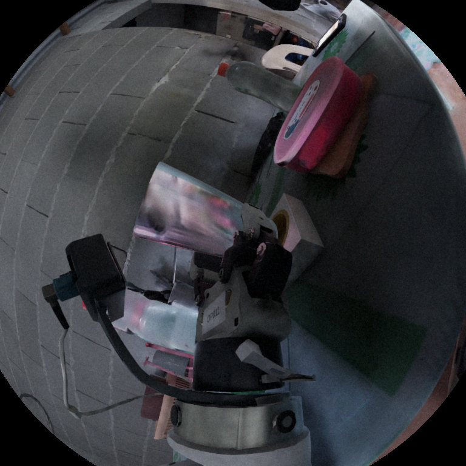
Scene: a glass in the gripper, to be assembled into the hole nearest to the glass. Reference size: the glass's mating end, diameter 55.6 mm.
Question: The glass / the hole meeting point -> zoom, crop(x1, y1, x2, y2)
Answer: crop(140, 130, 350, 340)
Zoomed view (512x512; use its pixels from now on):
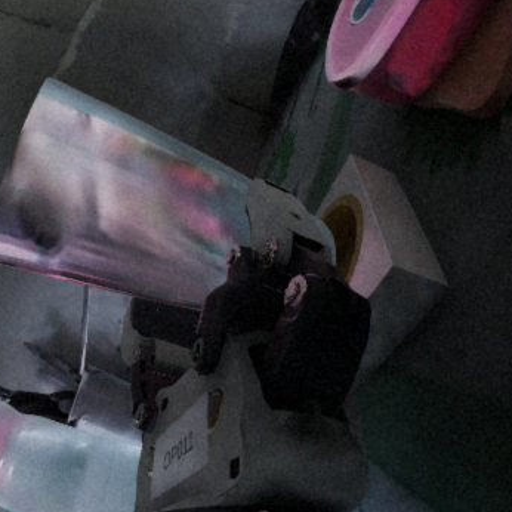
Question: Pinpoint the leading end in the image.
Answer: (298, 271)
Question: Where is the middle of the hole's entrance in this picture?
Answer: (325, 260)
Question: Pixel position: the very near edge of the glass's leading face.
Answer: (332, 285)
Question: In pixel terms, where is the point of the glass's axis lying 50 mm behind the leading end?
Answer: (207, 238)
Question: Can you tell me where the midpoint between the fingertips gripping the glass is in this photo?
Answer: (228, 233)
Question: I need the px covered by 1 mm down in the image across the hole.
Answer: 2.1
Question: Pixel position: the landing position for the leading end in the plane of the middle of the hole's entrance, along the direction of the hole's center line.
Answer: (321, 279)
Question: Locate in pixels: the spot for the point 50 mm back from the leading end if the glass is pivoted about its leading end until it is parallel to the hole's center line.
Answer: (197, 236)
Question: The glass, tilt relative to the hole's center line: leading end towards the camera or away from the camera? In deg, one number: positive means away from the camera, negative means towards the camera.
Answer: 17
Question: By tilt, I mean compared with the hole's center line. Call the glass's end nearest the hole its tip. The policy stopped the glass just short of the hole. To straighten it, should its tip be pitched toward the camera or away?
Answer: Its tip should be pitched toward the camera.
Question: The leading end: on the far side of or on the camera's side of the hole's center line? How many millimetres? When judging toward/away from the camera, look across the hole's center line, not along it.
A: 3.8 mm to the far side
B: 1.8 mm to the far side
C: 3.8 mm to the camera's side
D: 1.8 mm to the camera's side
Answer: C
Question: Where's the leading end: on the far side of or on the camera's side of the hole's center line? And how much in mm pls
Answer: Camera's side, 3.8 mm
